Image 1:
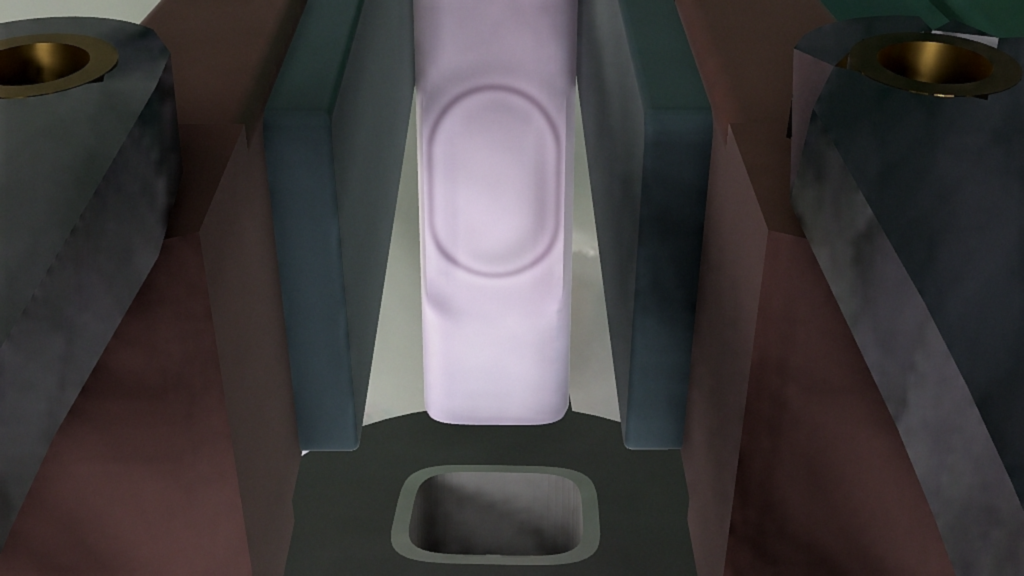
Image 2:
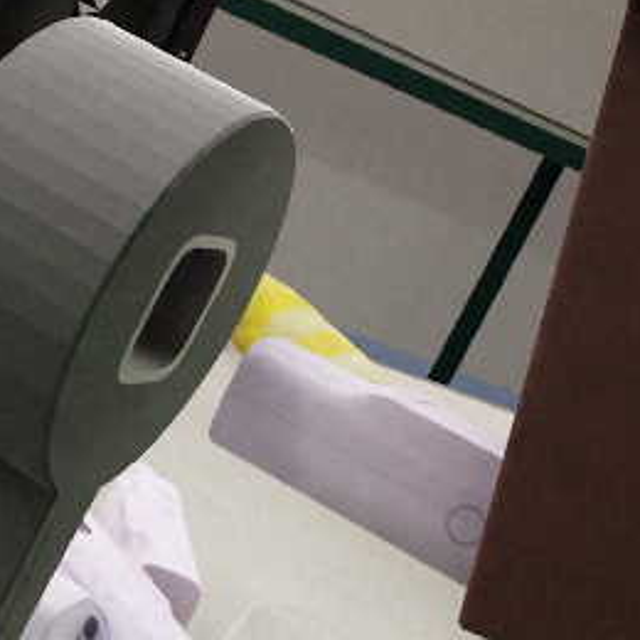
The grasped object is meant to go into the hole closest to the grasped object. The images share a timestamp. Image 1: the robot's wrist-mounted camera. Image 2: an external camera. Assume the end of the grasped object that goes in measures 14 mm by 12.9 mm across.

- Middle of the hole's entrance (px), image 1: [497, 511]
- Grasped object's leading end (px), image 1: [497, 399]
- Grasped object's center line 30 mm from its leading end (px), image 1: [496, 102]
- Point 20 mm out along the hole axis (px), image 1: [496, 325]
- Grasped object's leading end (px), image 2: [242, 385]
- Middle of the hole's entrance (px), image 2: [179, 309]
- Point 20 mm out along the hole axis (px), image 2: [330, 399]
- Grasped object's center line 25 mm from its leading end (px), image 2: [444, 497]
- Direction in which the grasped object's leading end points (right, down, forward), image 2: [-0.82, -0.43, 0.37]
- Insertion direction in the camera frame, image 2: [-0.81, -0.46, 0.37]
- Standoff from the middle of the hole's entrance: 11 mm
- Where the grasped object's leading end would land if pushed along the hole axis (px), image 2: [164, 338]
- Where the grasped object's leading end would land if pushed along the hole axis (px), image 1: [497, 492]
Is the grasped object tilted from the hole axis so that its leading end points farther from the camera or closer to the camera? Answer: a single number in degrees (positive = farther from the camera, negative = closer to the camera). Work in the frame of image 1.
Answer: 2
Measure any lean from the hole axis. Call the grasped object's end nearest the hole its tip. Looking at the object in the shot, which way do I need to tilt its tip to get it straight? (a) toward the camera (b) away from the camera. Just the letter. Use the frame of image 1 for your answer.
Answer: a
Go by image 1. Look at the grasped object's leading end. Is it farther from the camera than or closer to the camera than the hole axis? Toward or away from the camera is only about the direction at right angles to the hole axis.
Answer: Farther
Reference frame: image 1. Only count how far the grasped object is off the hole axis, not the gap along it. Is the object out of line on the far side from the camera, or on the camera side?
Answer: On the far side from the camera, 4 mm.
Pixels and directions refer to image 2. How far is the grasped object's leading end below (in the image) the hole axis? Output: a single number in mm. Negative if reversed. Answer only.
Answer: 4
